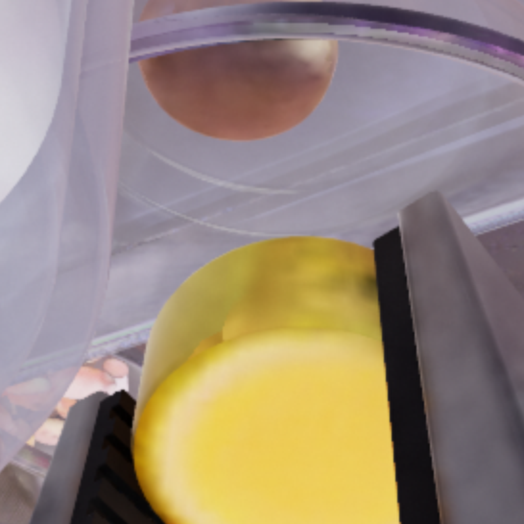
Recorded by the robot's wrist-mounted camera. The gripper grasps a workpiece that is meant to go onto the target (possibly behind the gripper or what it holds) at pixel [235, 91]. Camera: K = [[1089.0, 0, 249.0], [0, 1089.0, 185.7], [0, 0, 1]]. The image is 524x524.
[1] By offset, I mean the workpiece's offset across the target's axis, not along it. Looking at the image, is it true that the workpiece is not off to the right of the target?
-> No
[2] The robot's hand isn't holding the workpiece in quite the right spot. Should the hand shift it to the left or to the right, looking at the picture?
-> It should shift it to the left.
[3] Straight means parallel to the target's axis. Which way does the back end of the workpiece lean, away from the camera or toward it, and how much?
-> Toward the camera, 15 degrees.
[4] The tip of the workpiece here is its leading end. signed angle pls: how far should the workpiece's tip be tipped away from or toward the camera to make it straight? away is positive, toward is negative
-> -15°
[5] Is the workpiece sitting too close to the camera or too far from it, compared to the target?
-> Too far
